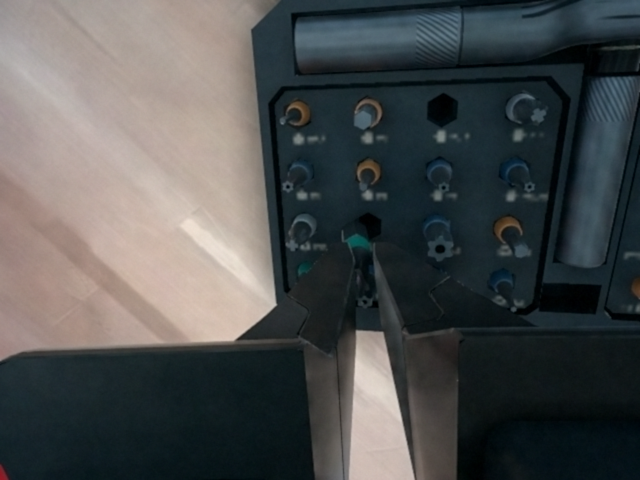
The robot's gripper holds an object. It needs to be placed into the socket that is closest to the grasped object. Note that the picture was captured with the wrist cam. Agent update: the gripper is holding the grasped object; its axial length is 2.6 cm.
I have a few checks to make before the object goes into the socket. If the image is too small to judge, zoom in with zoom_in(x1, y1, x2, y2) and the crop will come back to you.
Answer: zoom_in(310, 180, 420, 290)
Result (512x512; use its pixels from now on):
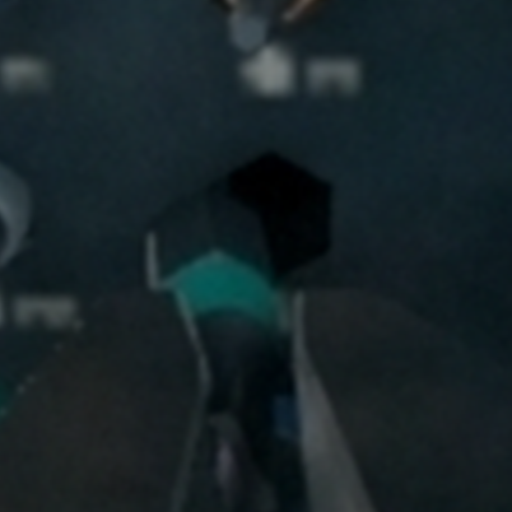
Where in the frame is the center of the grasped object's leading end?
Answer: (203, 239)
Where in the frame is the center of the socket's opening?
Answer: (270, 216)
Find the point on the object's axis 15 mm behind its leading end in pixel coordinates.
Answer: (226, 359)
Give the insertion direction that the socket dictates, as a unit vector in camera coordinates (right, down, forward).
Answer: [0.18, -0.37, 0.91]
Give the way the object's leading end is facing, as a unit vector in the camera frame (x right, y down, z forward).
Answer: [-0.01, -0.43, 0.90]
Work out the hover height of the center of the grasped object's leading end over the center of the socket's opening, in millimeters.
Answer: 1.3
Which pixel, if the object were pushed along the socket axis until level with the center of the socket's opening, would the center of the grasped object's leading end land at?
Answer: (205, 232)
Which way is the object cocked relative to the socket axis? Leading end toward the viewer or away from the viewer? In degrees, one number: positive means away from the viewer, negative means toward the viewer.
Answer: -1
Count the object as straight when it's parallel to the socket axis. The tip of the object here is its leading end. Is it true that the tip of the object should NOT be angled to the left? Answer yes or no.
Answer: yes
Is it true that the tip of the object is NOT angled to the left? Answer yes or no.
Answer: no
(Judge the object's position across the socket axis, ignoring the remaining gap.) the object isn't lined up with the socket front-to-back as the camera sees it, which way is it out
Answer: back, away from the camera
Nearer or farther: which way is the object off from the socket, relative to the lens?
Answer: Farther
